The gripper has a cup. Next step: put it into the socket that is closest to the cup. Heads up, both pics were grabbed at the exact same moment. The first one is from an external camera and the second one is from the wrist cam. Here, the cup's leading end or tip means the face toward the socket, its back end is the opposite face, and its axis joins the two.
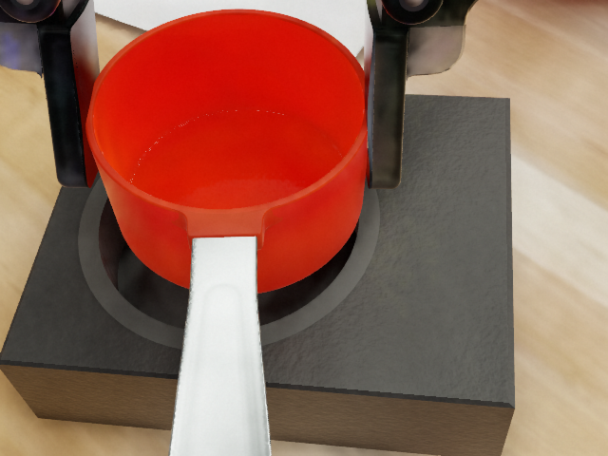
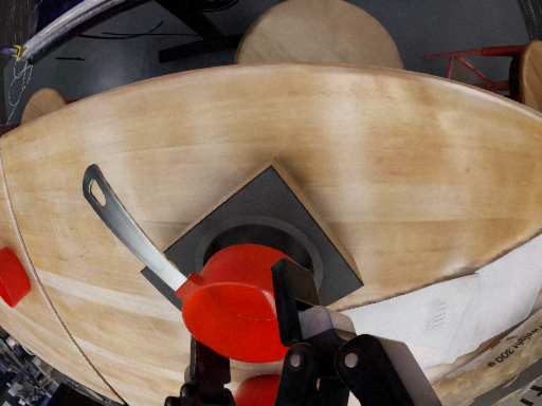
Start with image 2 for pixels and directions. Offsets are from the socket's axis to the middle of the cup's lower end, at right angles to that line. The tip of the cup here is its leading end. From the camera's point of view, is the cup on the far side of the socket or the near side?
The far side
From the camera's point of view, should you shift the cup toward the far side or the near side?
The near side
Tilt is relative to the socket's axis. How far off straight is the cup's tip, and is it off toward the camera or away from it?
3°, toward the camera
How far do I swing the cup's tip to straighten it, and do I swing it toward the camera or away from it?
3°, away from the camera
